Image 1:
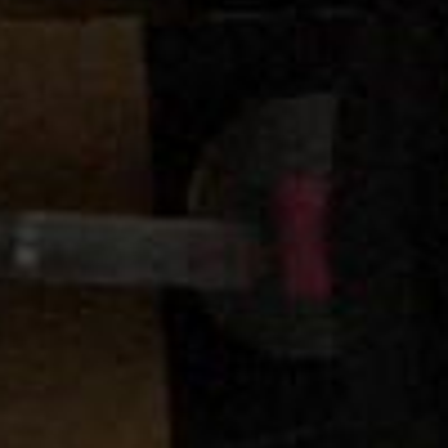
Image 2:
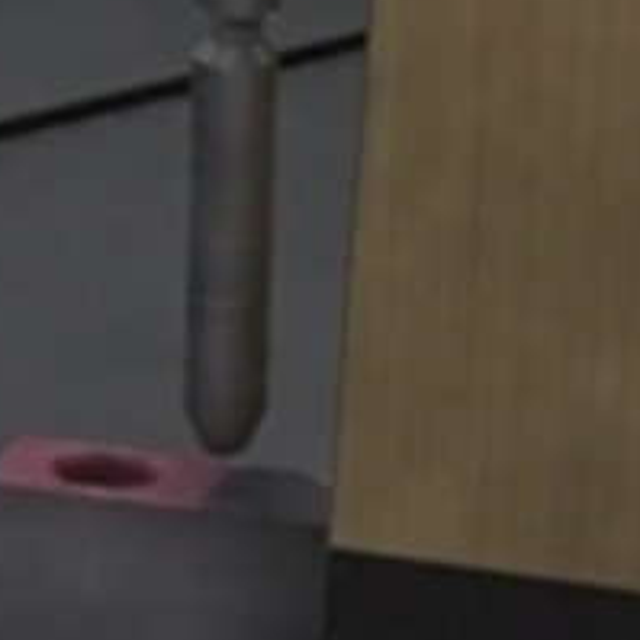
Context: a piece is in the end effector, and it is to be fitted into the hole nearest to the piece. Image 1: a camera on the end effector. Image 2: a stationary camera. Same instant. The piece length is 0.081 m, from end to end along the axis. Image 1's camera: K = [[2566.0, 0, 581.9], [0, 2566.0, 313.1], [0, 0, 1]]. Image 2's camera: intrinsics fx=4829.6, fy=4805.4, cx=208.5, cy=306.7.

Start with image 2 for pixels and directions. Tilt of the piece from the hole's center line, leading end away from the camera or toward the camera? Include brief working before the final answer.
If it were straight, the piece would be seen about 71° from end-on
It's seen about 64° from end-on
Its back end leans 71 - 64 = 7° toward the camera, so its leading end points away from the camera
=> away
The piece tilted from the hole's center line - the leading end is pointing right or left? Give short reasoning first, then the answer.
Leading end at [224, 449]
30 mm back along its center line: [235, 60]
If it were straight, that would be at [252, 45]
The difference has a component of 16.5 px left
At about 14.35 px/mm, that's 16.5 / 14.35 = 1.1 mm
Its back end leans asin(1.1 / 30) = 2° that way, so its leading end points right
=> right
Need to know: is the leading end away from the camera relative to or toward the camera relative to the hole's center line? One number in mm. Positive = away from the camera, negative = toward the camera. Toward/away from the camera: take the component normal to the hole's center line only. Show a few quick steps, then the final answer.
Image 2: leading end at [224, 449], hole at [106, 471]
Image 1: leading end at [263, 255], hole at [342, 238]
Let g be the gap along the axis, d the offset away from image 2's camera, and s the offset to the right in image 2
s ≈ 8.4 mm
In image 2 it looks 2.1 mm out along the axis: 0.95 g + 0.32 d = 2.1
In image 1 it looks 0.6 mm across the axis (down is positive): 0.99 d + 0.12 s = 0.6
Solving: g = 2.3 mm, d = -0.4 mm
=> -0.4
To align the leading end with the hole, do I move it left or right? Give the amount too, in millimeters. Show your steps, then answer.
Leading end at [224, 449], hole at [106, 471]
Gap along the axis ≈ 2.4 mm
Pushed straight in, it lands at [221, 480]
Its miss has a component of 116.3 px right
Scale that way ≈ 13.89 px/mm
Offset = 116.3 / 13.89 = 8.4 mm
=> left, 8.4 mm
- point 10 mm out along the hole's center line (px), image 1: [267, 248]
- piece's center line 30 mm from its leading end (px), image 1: [18, 245]
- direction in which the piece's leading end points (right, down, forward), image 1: [0.61, 0.01, 0.79]
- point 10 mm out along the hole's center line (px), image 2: [114, 339]
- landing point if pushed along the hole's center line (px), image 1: [281, 252]
